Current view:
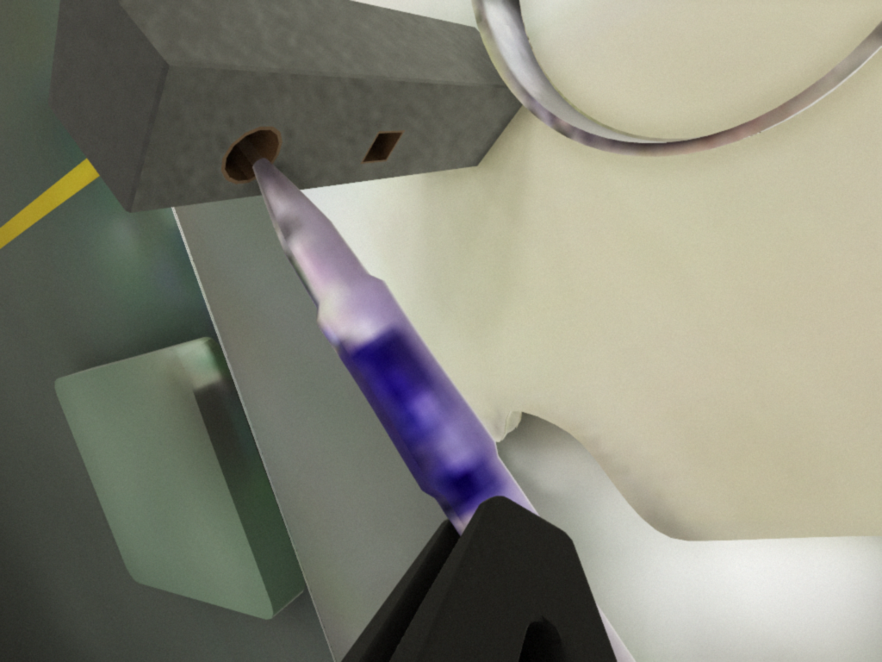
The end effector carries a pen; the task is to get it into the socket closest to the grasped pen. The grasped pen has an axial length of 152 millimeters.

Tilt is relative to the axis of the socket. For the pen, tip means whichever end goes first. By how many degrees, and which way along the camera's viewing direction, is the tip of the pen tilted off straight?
5° toward the camera

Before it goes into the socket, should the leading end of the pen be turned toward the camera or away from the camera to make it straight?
away

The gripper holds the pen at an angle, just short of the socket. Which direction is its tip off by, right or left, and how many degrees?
Right, 5 degrees
